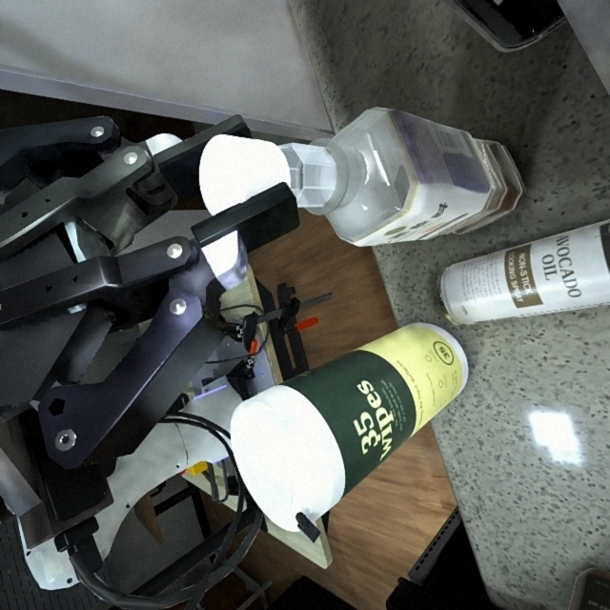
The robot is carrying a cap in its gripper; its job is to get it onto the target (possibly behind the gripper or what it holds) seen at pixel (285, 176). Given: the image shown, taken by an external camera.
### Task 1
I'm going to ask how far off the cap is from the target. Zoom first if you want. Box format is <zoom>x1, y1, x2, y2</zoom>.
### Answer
<zoom>170, 100, 330, 260</zoom>
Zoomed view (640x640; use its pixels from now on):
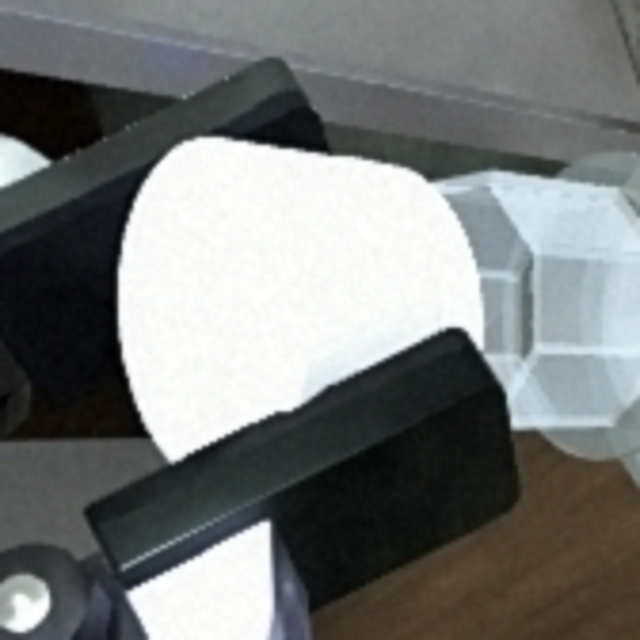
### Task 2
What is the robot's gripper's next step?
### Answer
Tilt the cap's back end 2 deg away from the camera, pivoting on its leading end. Shift the cap 3.3 mm up in the image and 2.3 mm toward the camera. Then slide it straight on.
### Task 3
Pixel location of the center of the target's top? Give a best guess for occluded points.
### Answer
[461, 306]
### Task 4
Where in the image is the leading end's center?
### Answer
[379, 335]
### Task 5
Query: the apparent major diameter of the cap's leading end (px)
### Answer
326 px
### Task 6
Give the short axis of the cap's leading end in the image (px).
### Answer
194 px
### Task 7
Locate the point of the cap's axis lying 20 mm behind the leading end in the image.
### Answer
[208, 322]
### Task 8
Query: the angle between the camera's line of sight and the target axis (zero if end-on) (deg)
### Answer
50 deg
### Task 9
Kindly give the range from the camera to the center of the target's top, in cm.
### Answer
14.7 cm
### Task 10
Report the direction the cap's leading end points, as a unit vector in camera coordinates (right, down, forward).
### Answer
[0.70, -0.19, 0.68]
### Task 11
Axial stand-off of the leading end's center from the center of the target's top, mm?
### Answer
8.7 mm
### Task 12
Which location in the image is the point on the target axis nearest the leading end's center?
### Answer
[394, 301]
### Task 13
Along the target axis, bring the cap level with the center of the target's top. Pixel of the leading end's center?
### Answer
[445, 338]
